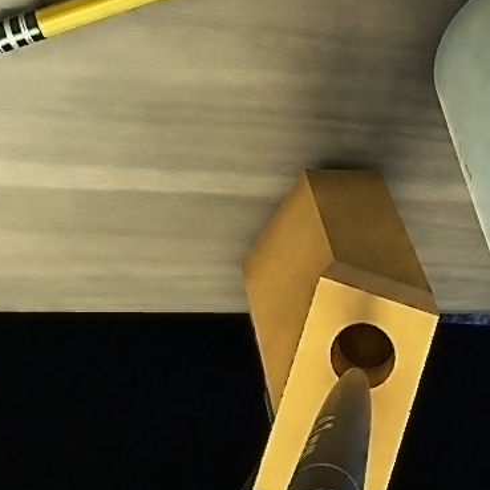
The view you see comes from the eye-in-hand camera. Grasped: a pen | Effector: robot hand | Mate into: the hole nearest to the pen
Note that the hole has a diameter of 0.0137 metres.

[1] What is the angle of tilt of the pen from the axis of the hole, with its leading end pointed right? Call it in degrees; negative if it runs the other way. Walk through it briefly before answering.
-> Leading end at (355, 380)
50 mm back along its center line: (335, 455)
If it were straight, that would be at (340, 437)
The difference has a component of 5.4 px left
At about 6.24 px/mm, that's 5.4 / 6.24 = 0.9 mm
Its tail end leans asin(0.9 / 50) = 1° that way, so its leading end points right
=> 1
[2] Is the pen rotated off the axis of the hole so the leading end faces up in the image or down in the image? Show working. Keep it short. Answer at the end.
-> Leading end at (355, 380)
50 mm back along its center line: (335, 455)
If it were straight, that would be at (340, 437)
The difference has a component of 18.5 px down in the image
At about 6.45 px/mm, that's 18.5 / 6.45 = 2.9 mm
Its tail end leans asin(2.9 / 50) = 3° that way, so its leading end points up in the image
=> up
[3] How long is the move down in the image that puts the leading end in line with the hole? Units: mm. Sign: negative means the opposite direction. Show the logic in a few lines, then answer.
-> Leading end at (355, 380), hole at (362, 356)
Gap along the axis ≈ 1.3 mm
Pushed straight in, it lands at (355, 378)
Its miss has a component of 22.9 px down in the image
Scale that way ≈ 4.86 px/mm
Offset = 22.9 / 4.86 = 4.7 mm
=> -4.7
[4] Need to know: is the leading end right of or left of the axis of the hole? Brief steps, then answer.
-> Leading end at (355, 380), hole at (362, 356)
Gap along the axis ≈ 1.3 mm
Pushed straight in, it lands at (355, 378)
Its miss has a component of 7.3 px left
Scale that way ≈ 4.75 px/mm
Offset = 7.3 / 4.75 = 1.5 mm
=> left
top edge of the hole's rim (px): (362, 322)
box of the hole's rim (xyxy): [330, 323, 395, 389]
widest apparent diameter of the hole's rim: 67 px
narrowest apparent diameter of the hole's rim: 64 px
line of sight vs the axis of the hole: 9°
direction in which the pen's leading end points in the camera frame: [0.14, 0.05, 0.99]
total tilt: 3°
